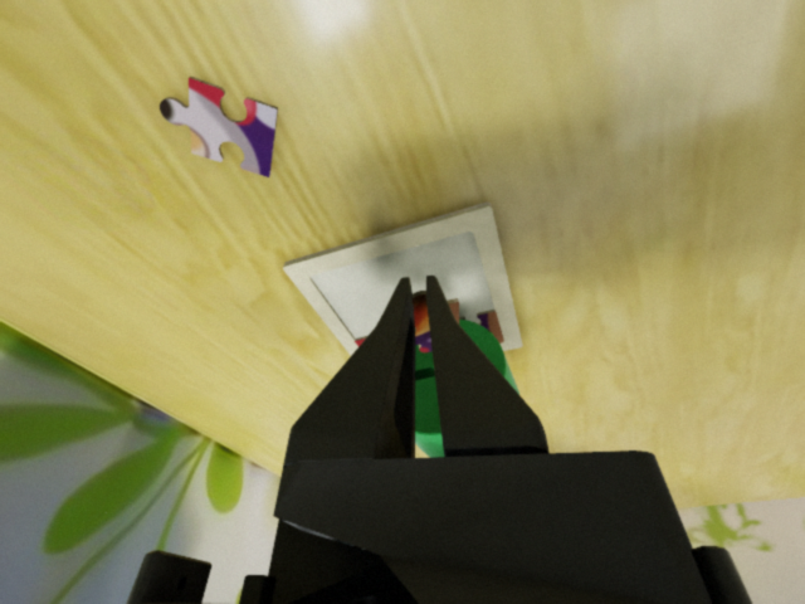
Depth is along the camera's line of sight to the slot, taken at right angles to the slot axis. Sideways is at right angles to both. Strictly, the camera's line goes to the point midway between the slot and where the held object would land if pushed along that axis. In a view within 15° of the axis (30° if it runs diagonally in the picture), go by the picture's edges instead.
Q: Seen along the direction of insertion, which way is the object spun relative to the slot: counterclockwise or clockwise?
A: It's spun counterclockwise.
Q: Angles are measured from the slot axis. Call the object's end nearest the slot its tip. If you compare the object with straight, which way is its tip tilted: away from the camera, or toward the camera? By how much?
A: Away from the camera, 16 degrees
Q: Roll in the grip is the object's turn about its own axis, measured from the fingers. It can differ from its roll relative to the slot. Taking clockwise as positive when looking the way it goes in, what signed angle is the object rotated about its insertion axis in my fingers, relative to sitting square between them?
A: -9°
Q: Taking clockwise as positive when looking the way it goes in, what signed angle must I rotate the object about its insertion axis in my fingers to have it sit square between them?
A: 9°
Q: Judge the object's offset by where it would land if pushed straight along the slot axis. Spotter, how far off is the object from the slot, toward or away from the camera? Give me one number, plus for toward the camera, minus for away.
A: -4 mm
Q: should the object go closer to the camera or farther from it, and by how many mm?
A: closer to the camera, 4 mm
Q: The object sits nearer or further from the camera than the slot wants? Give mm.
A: Further, 4 mm.
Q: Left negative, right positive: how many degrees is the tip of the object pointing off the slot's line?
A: -10°
